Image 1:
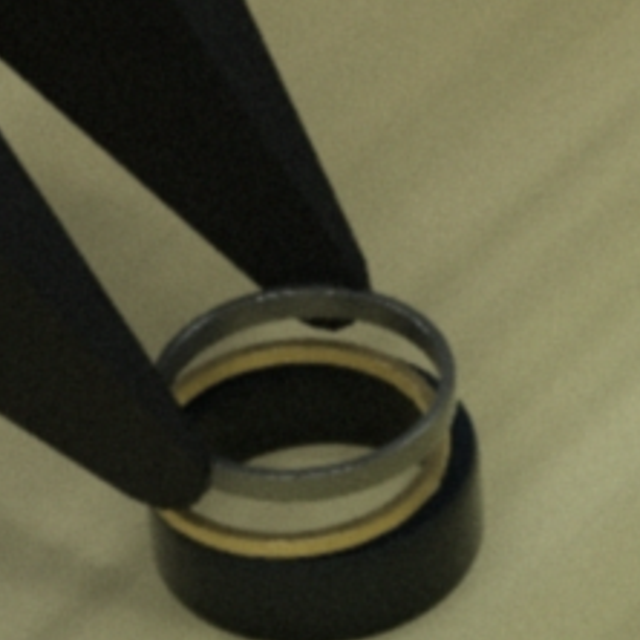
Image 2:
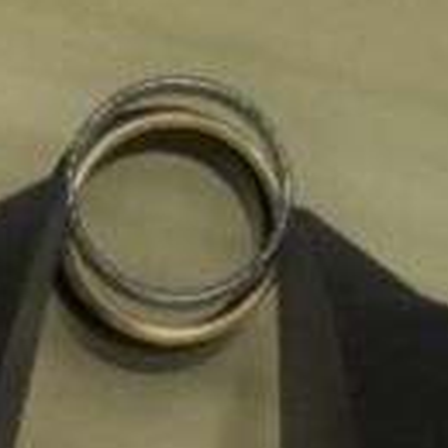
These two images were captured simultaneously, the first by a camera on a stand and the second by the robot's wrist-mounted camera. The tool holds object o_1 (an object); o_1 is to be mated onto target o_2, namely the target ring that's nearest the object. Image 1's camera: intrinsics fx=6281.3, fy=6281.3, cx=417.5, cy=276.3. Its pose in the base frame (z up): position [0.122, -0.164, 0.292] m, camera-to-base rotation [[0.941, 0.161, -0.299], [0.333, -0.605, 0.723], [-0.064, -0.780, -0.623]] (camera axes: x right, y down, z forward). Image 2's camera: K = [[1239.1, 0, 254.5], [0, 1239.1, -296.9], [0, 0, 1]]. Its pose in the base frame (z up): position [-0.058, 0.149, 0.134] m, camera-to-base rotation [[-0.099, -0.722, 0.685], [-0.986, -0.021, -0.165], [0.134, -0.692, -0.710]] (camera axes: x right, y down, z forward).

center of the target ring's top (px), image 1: (292, 436)
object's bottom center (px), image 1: (304, 405)
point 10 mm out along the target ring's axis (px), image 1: (280, 322)
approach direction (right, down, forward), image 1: [0.06, 0.78, 0.62]
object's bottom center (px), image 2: (177, 192)
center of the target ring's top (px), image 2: (177, 215)
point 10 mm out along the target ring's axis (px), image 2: (187, 170)
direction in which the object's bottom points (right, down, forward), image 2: [-0.12, 0.68, 0.72]
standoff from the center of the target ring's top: 2.8 mm
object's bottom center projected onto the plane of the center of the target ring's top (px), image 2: (174, 204)
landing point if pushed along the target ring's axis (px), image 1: (307, 437)
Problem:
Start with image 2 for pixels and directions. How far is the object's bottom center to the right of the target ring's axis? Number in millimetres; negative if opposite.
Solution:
-0.4
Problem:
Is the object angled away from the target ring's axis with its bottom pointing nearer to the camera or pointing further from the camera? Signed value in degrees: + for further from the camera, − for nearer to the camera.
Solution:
+1
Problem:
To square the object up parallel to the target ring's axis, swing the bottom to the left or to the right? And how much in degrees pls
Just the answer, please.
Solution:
0°
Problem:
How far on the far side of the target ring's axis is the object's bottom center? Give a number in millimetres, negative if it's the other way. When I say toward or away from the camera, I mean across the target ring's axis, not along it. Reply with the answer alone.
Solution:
+1.0
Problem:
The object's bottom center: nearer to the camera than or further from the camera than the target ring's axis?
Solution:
further
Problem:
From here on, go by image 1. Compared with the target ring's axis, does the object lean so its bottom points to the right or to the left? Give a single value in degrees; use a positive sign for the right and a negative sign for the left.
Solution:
0
